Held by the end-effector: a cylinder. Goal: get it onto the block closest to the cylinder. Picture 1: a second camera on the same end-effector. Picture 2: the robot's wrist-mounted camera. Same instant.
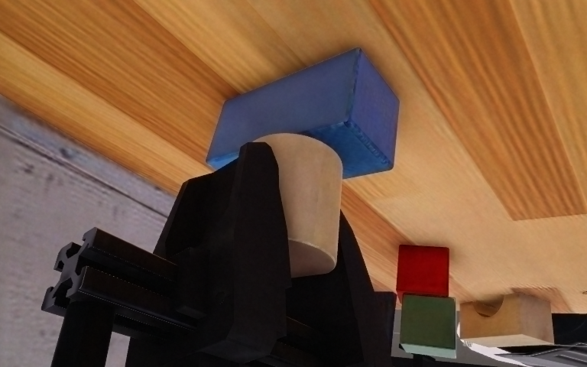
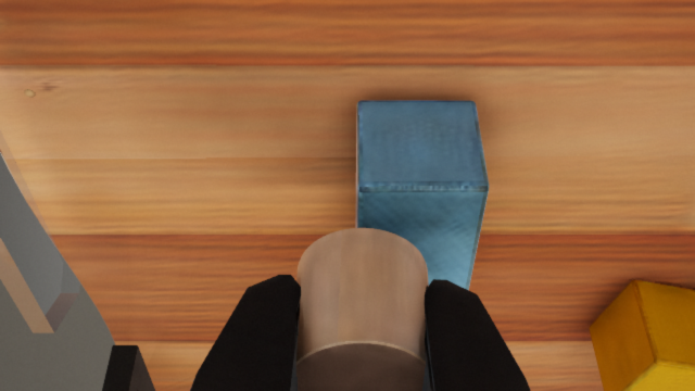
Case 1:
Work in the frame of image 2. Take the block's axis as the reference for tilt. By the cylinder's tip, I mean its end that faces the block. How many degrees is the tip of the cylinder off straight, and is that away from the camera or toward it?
6°, away from the camera
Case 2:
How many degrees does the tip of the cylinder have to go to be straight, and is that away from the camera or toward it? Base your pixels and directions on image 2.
6°, toward the camera
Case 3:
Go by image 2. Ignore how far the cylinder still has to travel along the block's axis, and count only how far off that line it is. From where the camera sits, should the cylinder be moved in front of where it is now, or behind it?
behind
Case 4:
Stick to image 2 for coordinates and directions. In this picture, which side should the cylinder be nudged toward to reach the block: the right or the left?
It should be nudged toward the right.
